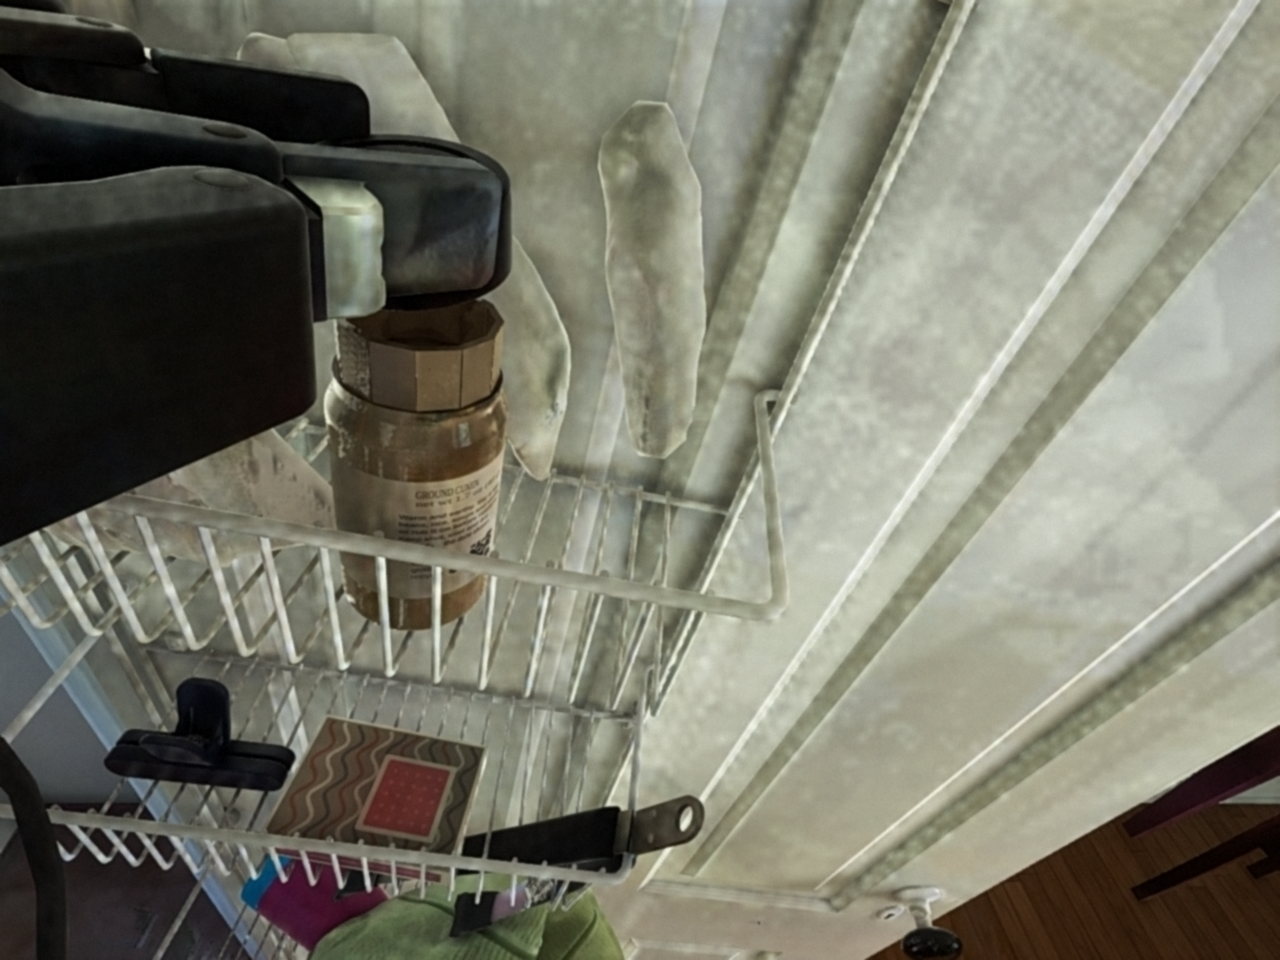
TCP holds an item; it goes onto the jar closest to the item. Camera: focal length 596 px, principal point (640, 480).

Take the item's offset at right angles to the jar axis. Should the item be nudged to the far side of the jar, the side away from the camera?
Yes

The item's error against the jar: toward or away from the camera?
Toward

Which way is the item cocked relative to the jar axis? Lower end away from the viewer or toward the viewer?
away

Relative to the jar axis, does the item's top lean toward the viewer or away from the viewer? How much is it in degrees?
6° toward

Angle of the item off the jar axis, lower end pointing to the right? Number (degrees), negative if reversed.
8
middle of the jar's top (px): (421, 311)
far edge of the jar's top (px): (420, 278)
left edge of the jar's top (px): (330, 302)
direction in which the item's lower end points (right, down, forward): [-0.12, 0.68, 0.73]
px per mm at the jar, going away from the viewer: 1.8
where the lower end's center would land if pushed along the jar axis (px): (412, 313)
